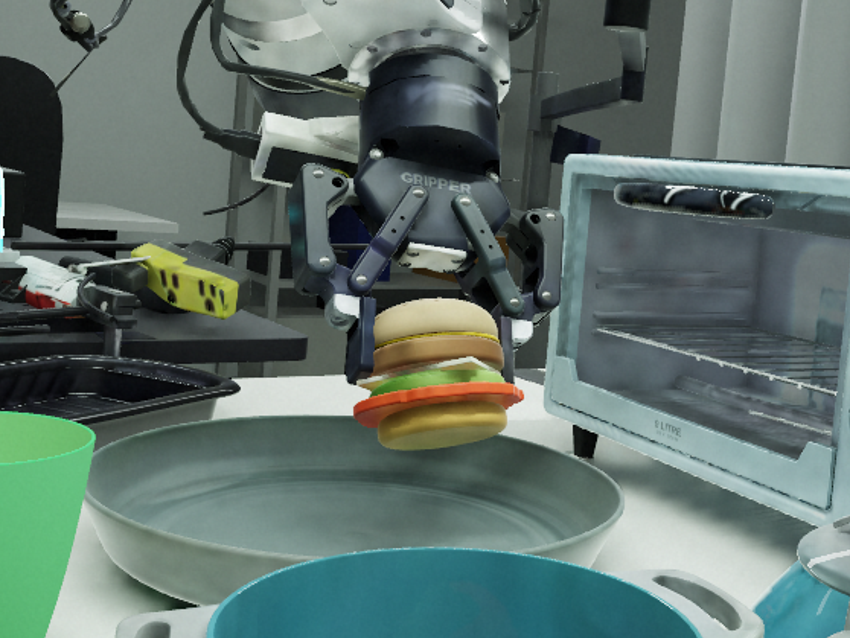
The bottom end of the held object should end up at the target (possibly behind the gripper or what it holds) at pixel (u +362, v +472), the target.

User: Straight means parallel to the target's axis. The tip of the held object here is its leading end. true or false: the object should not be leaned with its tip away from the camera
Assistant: false
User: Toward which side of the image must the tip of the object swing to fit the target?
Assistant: Left
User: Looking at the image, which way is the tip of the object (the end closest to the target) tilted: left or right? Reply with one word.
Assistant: right
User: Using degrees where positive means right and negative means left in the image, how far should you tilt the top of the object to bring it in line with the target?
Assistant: 10°
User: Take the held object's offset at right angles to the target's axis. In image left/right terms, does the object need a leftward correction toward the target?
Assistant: Yes
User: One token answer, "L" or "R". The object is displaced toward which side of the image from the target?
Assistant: R
